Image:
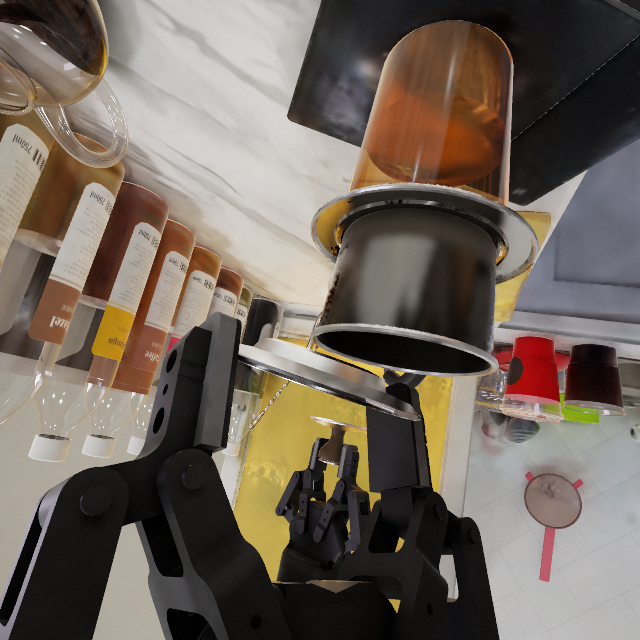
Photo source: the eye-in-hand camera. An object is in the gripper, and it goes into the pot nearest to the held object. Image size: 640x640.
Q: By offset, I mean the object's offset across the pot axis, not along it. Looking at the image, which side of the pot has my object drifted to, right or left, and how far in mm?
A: Left, 27.5 mm

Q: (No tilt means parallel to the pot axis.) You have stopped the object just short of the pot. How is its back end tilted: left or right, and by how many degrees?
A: Left, 8.0°

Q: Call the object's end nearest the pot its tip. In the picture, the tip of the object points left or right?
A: right

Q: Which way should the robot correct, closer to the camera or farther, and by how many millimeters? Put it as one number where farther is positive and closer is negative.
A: +29.0 mm

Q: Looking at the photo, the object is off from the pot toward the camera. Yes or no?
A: Yes

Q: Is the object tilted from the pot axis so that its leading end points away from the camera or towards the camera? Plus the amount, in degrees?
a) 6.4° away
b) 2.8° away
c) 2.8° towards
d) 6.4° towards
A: d

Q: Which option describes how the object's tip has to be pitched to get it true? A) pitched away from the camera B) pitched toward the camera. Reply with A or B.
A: A

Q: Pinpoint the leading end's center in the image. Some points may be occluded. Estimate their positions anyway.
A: (323, 355)

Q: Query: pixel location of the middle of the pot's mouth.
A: (399, 356)

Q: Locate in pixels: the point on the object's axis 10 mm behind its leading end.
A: (314, 383)

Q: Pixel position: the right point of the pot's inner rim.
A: (487, 373)

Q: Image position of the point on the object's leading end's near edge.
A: (316, 350)

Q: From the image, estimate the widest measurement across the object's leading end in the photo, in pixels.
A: 130 px

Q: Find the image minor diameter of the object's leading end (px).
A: 4 px

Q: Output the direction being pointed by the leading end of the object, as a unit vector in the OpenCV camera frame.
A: [0.33, -0.94, 0.11]

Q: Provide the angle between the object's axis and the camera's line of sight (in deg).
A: 88.1°

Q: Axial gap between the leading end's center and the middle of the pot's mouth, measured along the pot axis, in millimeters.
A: 10.1 mm

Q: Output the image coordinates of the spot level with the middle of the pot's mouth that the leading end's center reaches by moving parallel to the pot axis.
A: (329, 327)

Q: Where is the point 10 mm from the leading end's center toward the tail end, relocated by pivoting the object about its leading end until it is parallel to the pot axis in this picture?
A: (317, 384)
